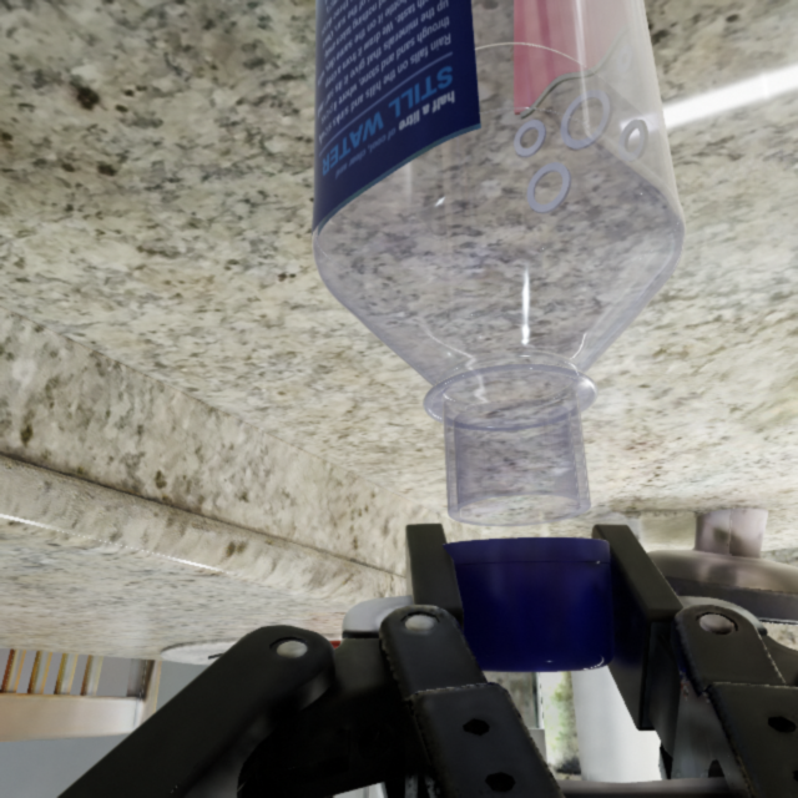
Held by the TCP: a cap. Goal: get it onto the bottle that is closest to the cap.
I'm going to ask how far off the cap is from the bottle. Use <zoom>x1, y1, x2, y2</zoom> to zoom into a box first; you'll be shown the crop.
<zoom>380, 430, 620, 670</zoom>
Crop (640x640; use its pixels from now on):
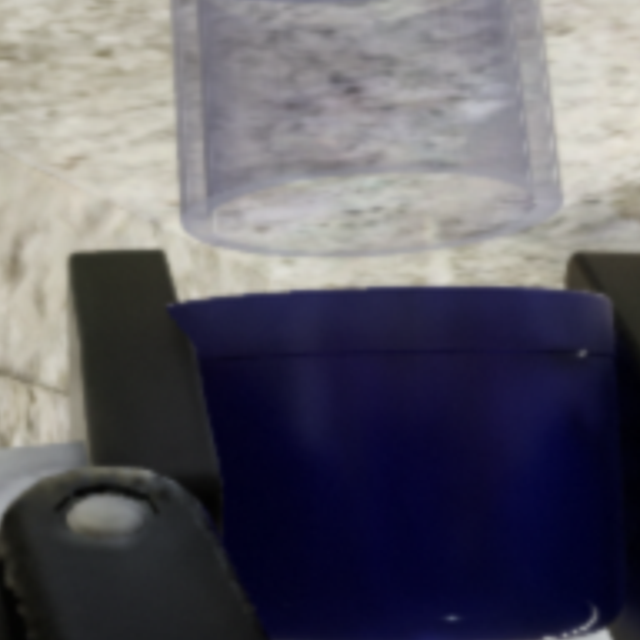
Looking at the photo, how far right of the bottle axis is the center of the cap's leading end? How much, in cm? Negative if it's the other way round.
0.03
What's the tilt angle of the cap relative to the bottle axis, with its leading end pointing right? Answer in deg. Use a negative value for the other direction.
2
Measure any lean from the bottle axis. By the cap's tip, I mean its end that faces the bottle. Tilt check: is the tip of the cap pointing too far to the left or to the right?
right
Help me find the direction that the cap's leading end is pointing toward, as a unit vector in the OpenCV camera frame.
[-0.01, -0.97, 0.24]
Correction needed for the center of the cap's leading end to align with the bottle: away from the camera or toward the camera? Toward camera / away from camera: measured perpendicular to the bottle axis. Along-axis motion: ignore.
Toward
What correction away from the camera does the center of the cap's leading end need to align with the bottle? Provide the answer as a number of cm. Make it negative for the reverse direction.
-1.01
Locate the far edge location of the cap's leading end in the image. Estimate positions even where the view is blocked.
[383, 319]
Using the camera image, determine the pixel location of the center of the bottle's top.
[370, 214]
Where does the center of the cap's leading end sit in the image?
[381, 304]
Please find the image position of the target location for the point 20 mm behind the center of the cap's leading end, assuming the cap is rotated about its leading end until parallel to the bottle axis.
[406, 602]
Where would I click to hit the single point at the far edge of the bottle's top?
[374, 256]
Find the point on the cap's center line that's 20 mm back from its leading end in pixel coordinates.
[396, 603]
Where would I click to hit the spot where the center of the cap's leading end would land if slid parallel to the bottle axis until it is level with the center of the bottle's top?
[377, 248]
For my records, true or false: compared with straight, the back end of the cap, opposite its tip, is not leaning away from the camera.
False
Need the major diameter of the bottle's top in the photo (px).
383 px
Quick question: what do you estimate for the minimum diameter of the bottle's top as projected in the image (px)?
90 px
